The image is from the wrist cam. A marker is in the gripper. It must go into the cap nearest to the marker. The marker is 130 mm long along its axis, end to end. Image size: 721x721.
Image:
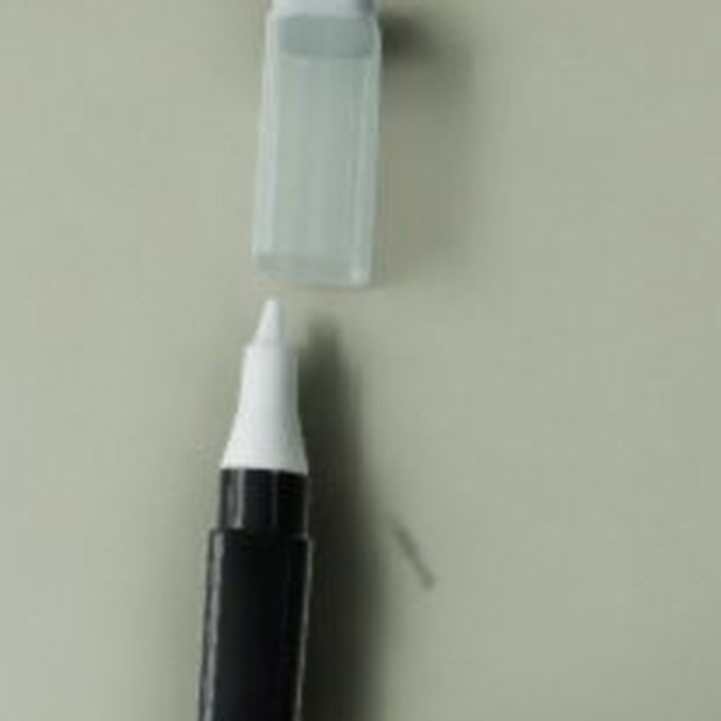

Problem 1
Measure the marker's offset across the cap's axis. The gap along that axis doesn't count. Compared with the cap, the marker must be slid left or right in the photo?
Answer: Right
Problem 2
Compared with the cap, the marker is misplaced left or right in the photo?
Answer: Left
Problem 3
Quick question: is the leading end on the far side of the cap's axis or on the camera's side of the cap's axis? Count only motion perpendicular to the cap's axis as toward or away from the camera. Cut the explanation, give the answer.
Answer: Far side
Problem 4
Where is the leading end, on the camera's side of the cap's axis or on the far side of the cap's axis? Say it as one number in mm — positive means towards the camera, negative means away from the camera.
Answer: -2.1
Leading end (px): (273, 298)
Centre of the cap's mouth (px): (311, 269)
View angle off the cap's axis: 74°
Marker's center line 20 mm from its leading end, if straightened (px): (259, 499)
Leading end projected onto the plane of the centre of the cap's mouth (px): (275, 272)
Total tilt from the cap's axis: 2°
